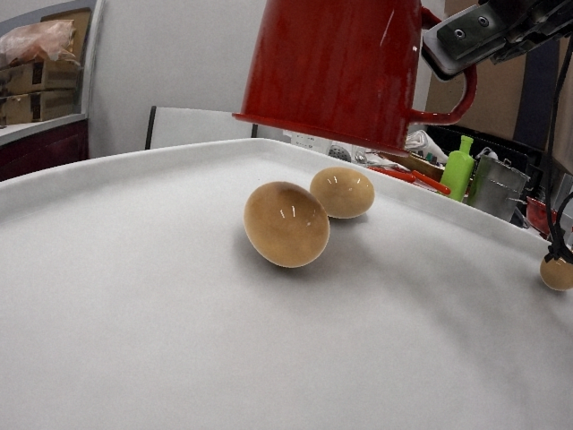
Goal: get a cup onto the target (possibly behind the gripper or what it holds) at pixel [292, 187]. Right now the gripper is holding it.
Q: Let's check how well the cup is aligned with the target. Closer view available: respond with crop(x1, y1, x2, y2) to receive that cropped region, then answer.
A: crop(200, 0, 480, 280)
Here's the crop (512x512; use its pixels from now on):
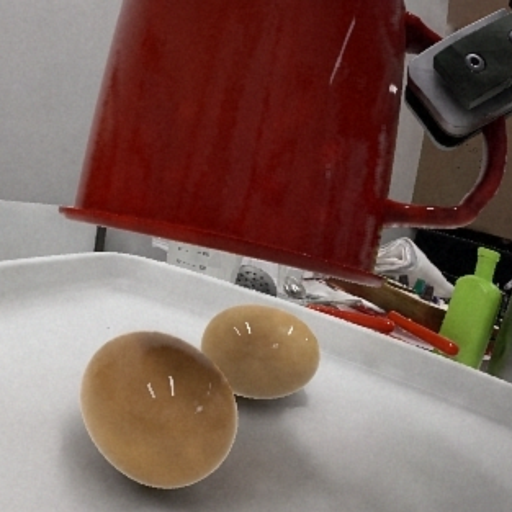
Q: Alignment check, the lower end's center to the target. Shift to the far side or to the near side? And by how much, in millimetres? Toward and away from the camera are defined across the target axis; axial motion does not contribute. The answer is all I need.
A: near side, 1.4 mm
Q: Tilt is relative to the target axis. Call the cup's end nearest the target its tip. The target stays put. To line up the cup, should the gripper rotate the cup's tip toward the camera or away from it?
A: Rotate the tip 3° away from the camera.
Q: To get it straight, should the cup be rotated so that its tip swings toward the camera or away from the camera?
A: Away from the camera
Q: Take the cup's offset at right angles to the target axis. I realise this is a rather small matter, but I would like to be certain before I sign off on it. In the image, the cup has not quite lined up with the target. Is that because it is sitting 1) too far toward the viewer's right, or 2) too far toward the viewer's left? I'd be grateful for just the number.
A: 1
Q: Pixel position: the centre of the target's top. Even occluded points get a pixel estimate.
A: (169, 341)
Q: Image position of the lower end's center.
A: (224, 248)
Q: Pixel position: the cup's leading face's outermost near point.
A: (231, 257)
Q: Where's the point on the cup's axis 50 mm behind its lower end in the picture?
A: (256, 80)
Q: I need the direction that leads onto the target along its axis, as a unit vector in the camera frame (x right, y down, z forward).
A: [-0.17, 0.90, 0.40]
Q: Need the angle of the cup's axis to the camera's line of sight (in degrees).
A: 88°
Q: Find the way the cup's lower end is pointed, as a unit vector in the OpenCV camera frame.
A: [-0.18, 0.92, 0.35]
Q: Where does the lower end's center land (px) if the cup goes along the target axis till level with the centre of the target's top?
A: (202, 347)
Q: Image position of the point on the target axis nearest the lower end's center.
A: (189, 241)
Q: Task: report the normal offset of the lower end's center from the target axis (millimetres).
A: 9.9 mm
